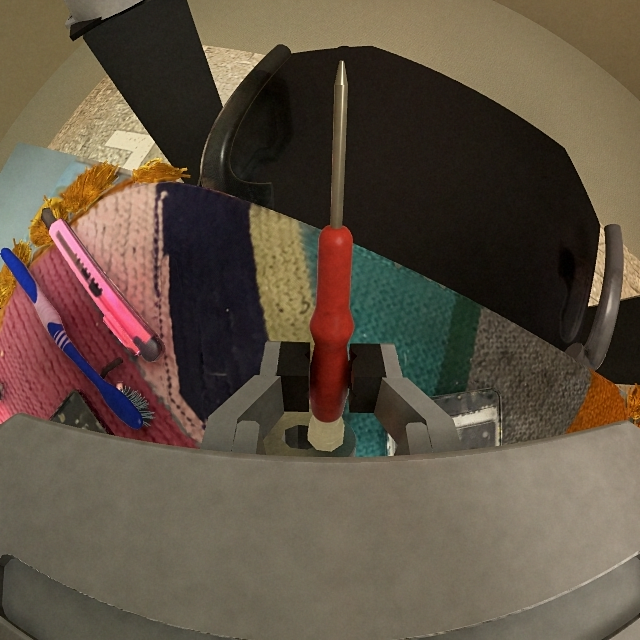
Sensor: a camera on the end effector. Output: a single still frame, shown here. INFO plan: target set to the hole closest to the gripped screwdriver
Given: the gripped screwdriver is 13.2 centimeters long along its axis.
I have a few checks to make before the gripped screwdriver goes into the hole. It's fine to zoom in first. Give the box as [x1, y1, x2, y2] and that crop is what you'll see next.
[230, 270, 440, 480]
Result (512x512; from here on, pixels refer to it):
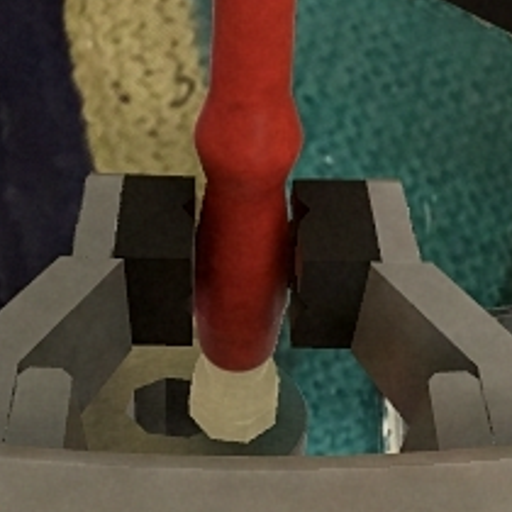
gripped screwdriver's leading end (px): [233, 407]
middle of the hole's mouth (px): [176, 406]
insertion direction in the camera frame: [-0.02, 0.96, 0.29]
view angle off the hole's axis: 52.2°
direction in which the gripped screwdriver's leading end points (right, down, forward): [-0.02, 0.81, 0.59]
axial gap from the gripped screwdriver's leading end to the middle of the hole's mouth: 4.9 mm
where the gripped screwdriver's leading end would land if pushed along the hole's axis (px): [232, 428]
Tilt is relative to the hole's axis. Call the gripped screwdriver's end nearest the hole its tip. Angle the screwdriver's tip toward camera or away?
toward
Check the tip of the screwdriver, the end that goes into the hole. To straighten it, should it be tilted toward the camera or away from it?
Toward the camera
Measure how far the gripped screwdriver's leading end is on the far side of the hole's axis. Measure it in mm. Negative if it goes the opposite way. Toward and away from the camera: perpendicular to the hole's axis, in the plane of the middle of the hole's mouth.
-6.2
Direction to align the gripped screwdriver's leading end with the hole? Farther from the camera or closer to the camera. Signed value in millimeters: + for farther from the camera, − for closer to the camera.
6.2
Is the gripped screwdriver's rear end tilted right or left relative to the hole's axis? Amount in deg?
0.5° left
